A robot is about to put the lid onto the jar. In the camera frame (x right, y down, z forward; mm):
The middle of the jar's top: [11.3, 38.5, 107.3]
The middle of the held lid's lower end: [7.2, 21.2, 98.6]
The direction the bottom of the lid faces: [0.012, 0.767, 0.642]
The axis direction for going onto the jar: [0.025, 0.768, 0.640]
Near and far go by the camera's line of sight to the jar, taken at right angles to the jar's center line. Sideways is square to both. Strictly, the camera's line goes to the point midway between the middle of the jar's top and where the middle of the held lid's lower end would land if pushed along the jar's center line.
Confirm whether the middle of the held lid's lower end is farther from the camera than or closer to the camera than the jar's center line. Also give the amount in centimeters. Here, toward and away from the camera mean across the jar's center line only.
Farther, 0.4 cm
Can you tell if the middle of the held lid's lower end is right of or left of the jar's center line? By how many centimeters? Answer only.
Left, 0.4 cm
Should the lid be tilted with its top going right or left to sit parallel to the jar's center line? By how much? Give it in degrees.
Left, 1°
